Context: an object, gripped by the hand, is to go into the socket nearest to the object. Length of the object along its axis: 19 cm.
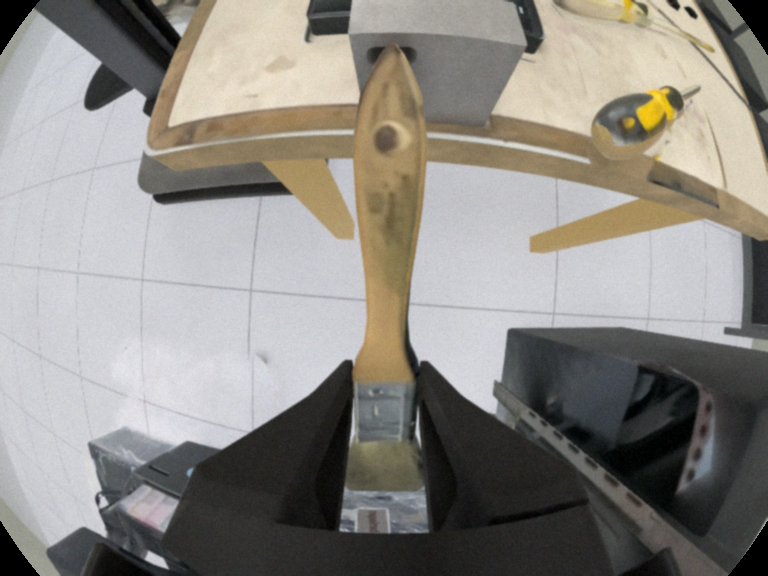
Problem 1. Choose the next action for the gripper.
Swing the object's back end 18° nearer to the camera, pivoting on its leading end. Move the object 6.6 mm further from the camera. Then push it straight in.

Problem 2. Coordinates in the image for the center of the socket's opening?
[391, 56]

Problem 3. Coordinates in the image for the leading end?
[392, 45]

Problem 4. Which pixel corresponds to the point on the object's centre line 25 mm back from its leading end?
[391, 115]

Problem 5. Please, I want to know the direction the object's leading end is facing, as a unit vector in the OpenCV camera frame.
[0.01, -0.95, -0.31]

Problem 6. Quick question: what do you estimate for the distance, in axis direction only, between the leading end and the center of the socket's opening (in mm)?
1.0

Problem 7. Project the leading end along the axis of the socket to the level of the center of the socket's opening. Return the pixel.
[392, 43]

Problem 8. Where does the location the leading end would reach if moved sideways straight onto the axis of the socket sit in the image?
[391, 58]
